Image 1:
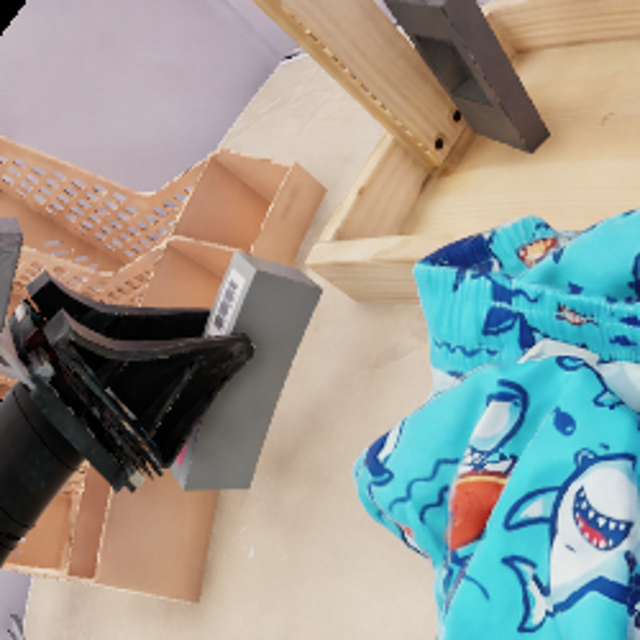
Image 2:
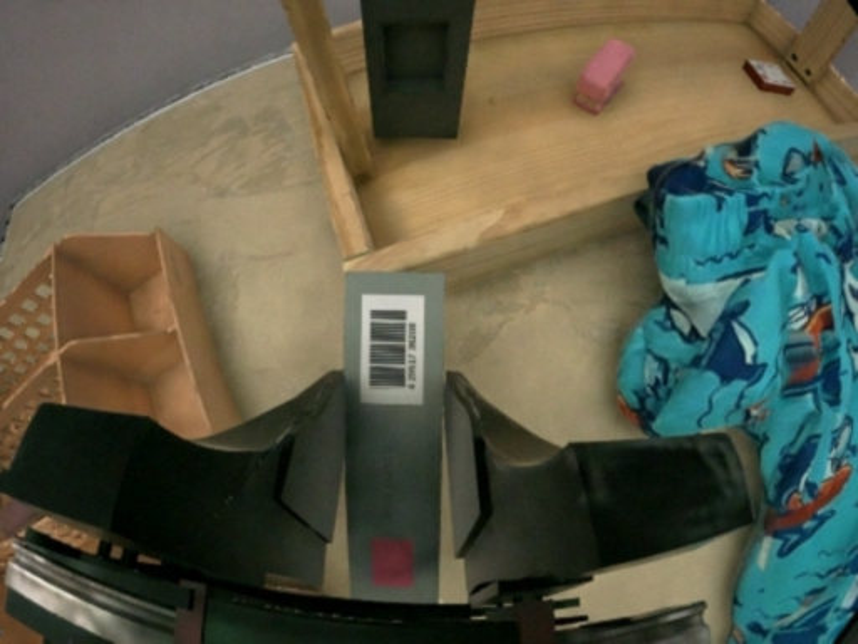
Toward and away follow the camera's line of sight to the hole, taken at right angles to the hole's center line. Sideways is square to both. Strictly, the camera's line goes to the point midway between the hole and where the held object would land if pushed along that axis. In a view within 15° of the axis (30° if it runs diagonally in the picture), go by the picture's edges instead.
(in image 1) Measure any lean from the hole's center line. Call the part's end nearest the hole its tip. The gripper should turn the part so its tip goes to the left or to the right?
So the tip goes to the right.
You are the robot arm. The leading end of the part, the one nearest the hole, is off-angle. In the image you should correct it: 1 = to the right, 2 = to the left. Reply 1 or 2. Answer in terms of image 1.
1
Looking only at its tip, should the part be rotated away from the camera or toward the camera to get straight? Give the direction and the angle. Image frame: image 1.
Away from the camera, 8.7°
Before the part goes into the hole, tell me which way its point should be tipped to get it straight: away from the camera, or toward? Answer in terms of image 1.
Away
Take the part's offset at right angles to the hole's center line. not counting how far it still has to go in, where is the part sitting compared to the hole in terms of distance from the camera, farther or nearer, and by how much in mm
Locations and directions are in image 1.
farther, 5.1 mm
